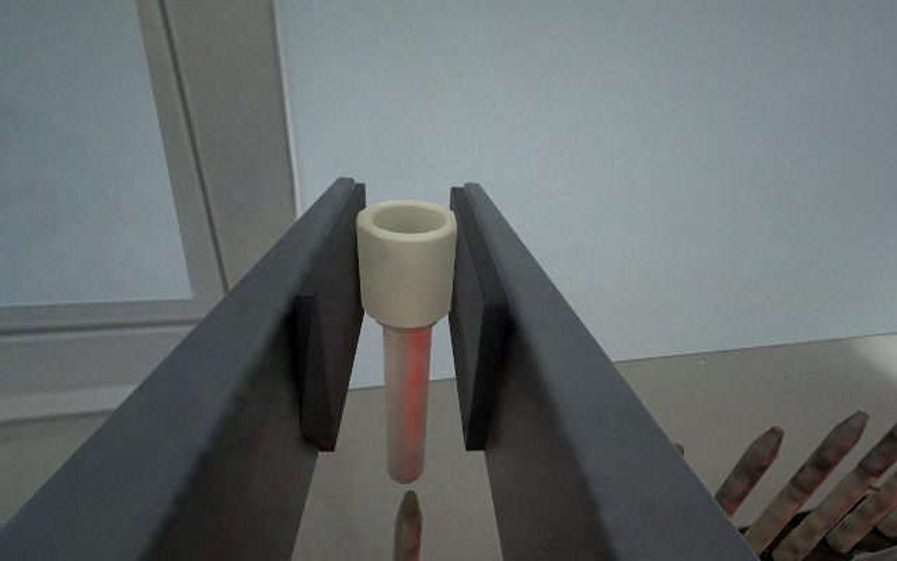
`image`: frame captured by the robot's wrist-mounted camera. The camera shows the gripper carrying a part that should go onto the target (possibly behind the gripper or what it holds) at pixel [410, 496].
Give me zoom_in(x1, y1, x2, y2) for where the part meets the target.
zoom_in(330, 380, 480, 530)
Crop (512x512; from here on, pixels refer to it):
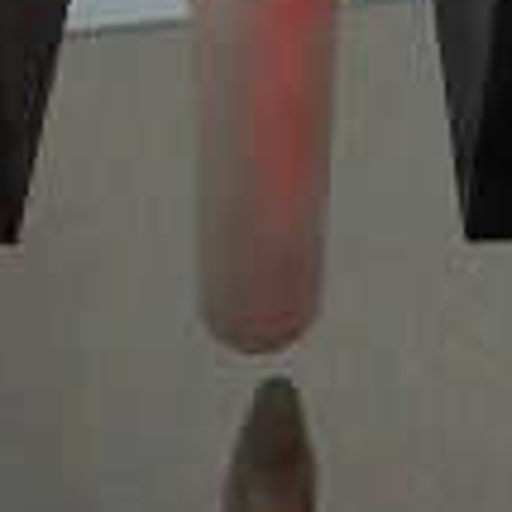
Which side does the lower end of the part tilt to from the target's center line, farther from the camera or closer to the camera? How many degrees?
farther, 3.4 degrees
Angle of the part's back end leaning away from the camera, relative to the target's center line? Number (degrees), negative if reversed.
-3.4
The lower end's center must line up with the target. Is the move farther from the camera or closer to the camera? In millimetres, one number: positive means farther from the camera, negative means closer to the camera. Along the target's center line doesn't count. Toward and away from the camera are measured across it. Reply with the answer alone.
-9.1
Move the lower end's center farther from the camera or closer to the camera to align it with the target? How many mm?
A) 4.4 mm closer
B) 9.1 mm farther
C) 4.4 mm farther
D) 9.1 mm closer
D
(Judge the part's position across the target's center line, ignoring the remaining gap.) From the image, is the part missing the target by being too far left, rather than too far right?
Yes
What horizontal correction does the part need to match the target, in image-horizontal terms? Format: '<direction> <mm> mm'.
right 2.1 mm
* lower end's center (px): [260, 292]
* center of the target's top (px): [277, 397]
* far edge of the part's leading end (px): [265, 234]
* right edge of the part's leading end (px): [324, 292]
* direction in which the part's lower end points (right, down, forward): [-0.07, 0.85, 0.52]
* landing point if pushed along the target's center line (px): [260, 303]
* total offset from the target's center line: 9.4 mm
